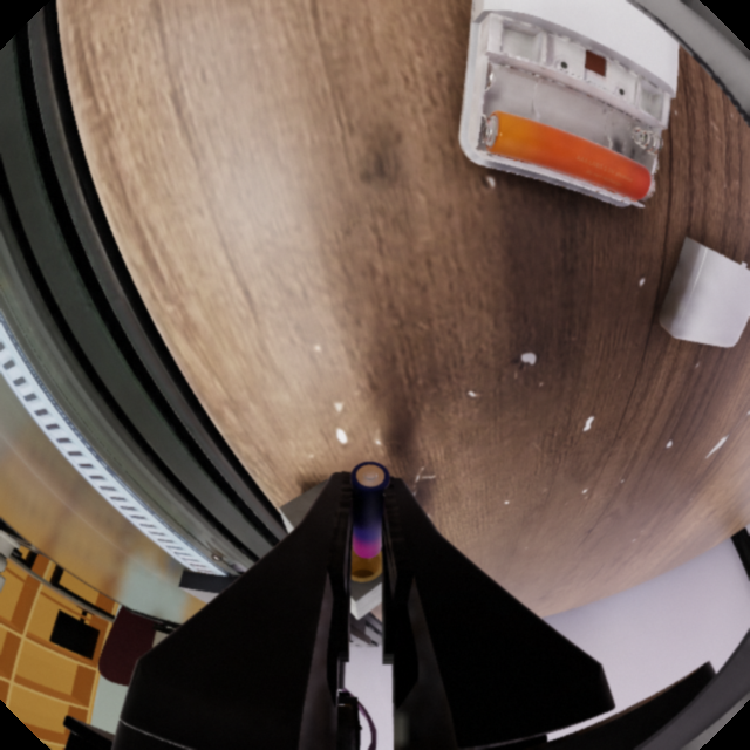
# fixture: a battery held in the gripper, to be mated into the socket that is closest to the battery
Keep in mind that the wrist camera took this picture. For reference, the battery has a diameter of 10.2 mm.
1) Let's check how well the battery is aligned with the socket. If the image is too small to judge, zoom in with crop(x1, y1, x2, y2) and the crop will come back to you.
crop(300, 480, 420, 600)
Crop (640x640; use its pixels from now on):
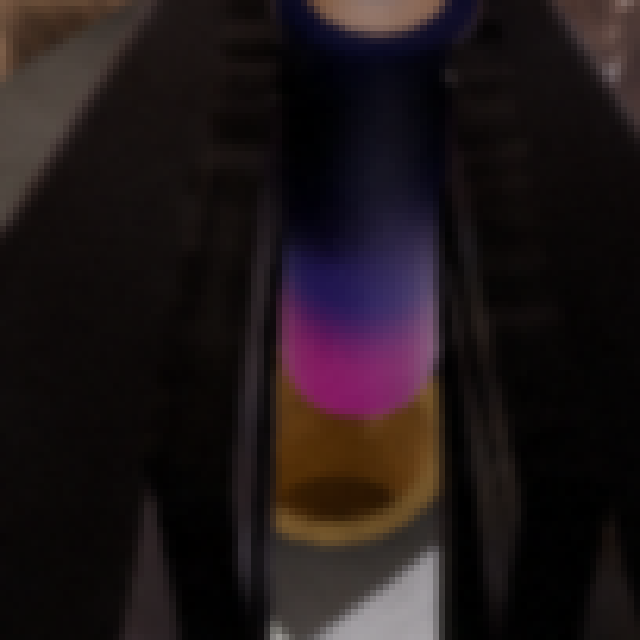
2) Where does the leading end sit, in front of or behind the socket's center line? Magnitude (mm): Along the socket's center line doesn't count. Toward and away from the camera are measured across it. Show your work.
Leading end at (358, 353), socket at (334, 434)
Gap along the axis ≈ 9.7 mm
Pushed straight in, it lands at (359, 407)
Its miss has a component of 26.5 px away from the viewer
Scale that way ≈ 12.57 px/mm
Offset = 26.5 / 12.57 = 2.1 mm
=> 2.1 mm behind
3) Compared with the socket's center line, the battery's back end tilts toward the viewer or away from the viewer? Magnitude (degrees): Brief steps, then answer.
If it were straight, the battery would be seen about 24° from end-on
It's seen about 25° from end-on
Its back end leans 25 - 24 = 1° away from the viewer, so its leading end points toward the viewer
=> 1° away
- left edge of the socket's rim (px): (237, 434)
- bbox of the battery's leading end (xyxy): [281, 288, 436, 422]
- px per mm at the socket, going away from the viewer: 12.6
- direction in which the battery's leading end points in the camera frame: [-0.04, 0.81, 0.59]
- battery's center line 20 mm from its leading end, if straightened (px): (358, 215)
